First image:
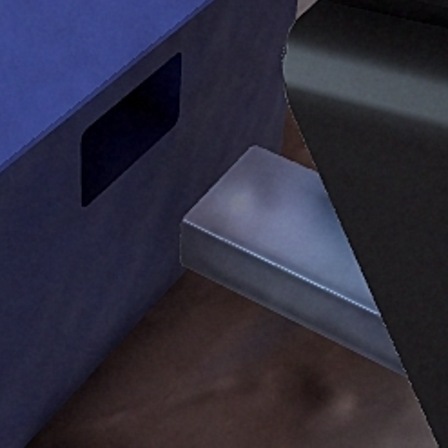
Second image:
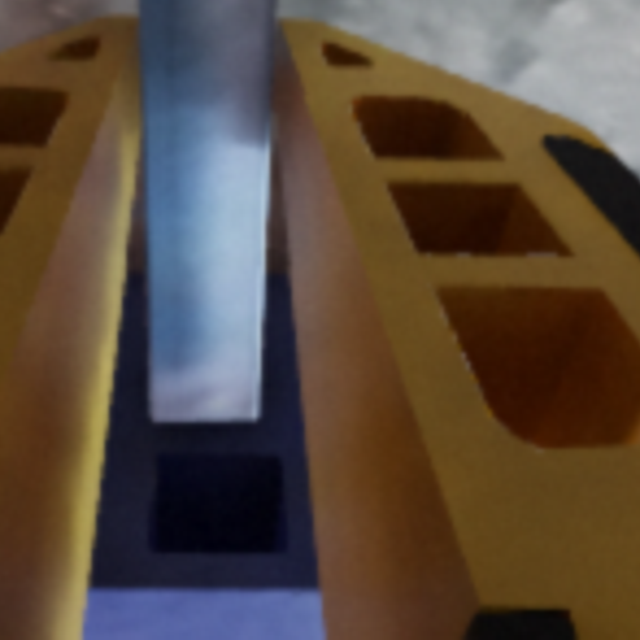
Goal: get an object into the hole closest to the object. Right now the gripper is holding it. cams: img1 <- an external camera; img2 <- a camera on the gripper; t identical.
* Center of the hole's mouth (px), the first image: [133, 127]
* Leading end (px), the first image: [215, 201]
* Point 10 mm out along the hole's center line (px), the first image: [202, 158]
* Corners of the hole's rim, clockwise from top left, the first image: [80, 133], [182, 48], [178, 122], [81, 211]
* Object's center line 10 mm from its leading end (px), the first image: [285, 234]
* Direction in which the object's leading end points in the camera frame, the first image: [-0.86, -0.34, 0.38]
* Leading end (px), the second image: [204, 394]
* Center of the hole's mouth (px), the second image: [217, 501]
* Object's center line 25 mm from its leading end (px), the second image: [204, 280]
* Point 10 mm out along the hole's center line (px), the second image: [218, 459]
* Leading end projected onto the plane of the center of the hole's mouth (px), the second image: [204, 439]
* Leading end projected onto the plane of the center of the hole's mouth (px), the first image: [142, 167]
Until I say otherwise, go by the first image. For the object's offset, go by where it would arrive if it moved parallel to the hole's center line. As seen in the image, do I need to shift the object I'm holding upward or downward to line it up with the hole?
upward
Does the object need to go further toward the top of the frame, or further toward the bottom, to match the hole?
Further toward the top
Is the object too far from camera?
Yes
